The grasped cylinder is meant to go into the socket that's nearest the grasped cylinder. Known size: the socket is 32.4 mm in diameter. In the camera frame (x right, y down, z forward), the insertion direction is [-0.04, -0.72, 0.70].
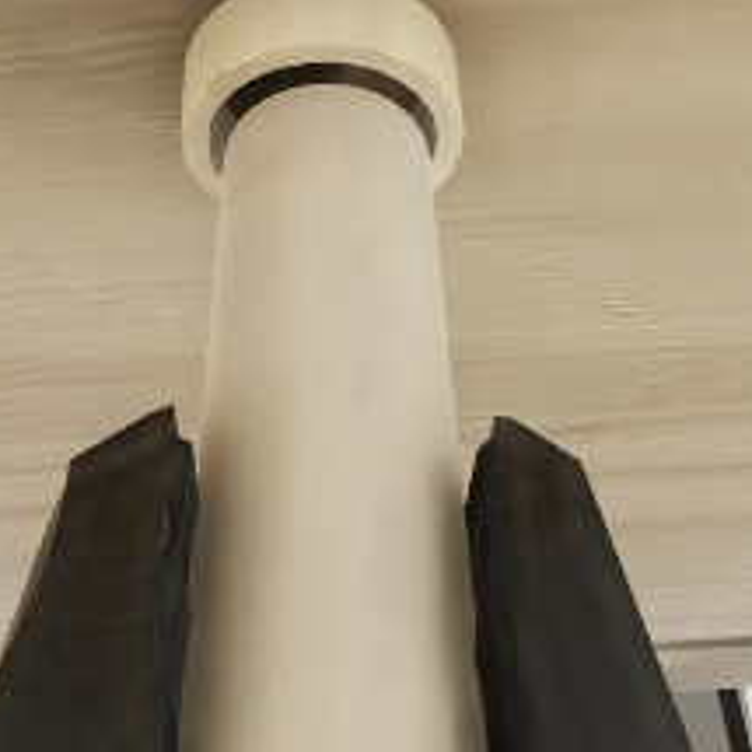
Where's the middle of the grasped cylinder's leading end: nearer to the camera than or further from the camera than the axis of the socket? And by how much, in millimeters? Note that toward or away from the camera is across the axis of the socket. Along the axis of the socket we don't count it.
Further, 0.2 mm
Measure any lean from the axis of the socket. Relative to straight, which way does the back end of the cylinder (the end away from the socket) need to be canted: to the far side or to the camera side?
Far side
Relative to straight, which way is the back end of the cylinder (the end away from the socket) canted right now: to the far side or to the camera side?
Camera side
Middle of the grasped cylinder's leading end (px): (326, 162)
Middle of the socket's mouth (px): (322, 143)
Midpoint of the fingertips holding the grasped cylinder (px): (330, 464)
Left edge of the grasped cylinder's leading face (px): (224, 164)
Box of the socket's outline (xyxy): [208, 63, 435, 213]
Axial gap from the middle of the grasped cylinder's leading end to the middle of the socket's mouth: 3.4 mm
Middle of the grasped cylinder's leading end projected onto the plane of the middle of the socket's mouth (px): (326, 144)
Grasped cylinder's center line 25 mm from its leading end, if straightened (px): (331, 310)
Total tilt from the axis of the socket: 8°
